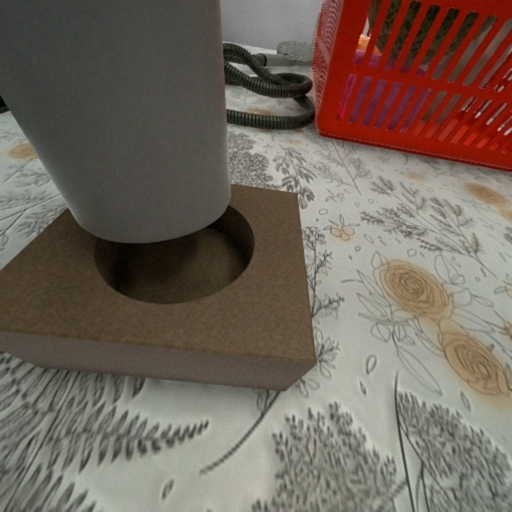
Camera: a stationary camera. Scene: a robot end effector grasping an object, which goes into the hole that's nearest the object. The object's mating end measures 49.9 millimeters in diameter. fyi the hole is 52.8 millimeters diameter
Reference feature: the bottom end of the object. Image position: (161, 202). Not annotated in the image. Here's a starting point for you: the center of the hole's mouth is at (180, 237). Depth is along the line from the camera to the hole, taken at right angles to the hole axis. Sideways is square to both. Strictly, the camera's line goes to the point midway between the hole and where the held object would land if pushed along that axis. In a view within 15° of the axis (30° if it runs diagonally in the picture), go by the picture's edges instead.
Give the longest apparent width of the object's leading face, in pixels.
152
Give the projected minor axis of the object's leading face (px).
66
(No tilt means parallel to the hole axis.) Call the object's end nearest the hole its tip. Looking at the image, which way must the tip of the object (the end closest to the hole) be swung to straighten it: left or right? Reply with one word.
left
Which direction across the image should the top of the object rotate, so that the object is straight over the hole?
Right
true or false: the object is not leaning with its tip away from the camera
true
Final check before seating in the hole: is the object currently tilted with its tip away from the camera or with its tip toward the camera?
It is tilted with its tip 9.1° toward the camera.
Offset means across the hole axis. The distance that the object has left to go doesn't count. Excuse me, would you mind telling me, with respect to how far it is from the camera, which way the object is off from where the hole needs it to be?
Too far from the camera
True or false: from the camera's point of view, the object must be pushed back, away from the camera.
False
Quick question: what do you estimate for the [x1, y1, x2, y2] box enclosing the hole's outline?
[94, 194, 254, 303]
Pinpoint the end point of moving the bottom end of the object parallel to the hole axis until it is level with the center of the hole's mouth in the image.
(164, 217)
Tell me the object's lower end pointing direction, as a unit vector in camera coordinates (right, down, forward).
[-0.02, 0.75, 0.66]
